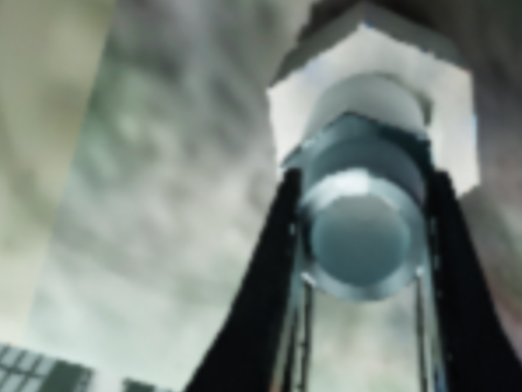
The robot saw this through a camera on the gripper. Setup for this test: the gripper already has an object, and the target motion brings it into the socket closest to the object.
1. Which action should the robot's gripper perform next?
Shift the object 3 mm to the right and 2 mm further from the camera. Then slide it straight in.
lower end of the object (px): [365, 132]
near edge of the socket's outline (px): [372, 71]
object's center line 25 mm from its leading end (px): [363, 166]
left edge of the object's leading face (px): [305, 134]
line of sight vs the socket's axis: 19°
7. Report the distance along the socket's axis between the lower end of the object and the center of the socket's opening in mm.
Unclear at this size: about 0 to 13 mm. A closer look would help.
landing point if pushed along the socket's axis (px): [365, 131]
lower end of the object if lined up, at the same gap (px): [375, 138]
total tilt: 1°
